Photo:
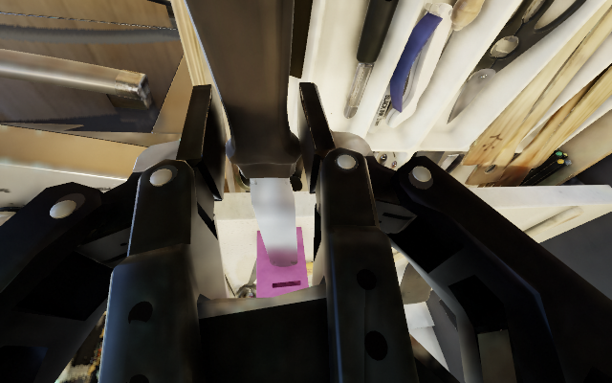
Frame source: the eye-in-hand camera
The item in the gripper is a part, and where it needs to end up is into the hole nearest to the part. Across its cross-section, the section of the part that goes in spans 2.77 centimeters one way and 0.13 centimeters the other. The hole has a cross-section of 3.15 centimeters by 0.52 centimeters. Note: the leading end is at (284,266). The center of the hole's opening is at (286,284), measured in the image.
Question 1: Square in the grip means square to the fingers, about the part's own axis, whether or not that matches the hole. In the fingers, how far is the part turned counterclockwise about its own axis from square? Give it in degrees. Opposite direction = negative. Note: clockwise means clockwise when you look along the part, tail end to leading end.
-6
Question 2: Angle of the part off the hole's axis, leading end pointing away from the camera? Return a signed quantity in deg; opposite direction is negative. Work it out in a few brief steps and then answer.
Leading end at (284,266)
50 mm back along its center line: (282,247)
If it were straight, that would be at (283,247)
The difference has a component of 0.2 px away from the camera
At about 1.09 px/mm, that's 0.2 / 1.09 = 0.2 mm
Its tail end leans asin(0.2 / 50) = 0° that way
So: 0
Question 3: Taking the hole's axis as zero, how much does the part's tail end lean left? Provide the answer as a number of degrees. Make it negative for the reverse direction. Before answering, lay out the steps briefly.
Leading end at (284,266)
50 mm back along its center line: (282,247)
If it were straight, that would be at (283,247)
The difference has a component of 1.2 px left
At about 1.16 px/mm, that's 1.2 / 1.16 = 1.0 mm
Its tail end leans asin(1.0 / 50) = 1° that way, so its leading end points right
So: 1
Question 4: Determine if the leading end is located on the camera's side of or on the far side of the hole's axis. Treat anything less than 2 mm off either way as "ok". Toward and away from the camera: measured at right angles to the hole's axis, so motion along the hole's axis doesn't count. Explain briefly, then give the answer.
Leading end at (284,266), hole at (286,284)
Gap along the axis ≈ 19.8 mm
Pushed straight in, it lands at (284,272)
Its miss has a component of 12.2 px away from the camera
Scale that way ≈ 0.93 px/mm
Offset = 12.2 / 0.93 = 13.1 mm
So: far side
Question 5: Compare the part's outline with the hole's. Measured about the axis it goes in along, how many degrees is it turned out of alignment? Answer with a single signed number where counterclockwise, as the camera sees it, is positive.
-4 degrees
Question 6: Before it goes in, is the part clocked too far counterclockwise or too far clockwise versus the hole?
clockwise
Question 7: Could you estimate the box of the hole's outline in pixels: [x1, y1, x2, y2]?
[271, 280, 301, 288]
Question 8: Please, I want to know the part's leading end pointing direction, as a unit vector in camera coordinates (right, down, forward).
[-0.03, 0.59, 0.81]
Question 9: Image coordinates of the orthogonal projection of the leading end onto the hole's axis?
(286,279)
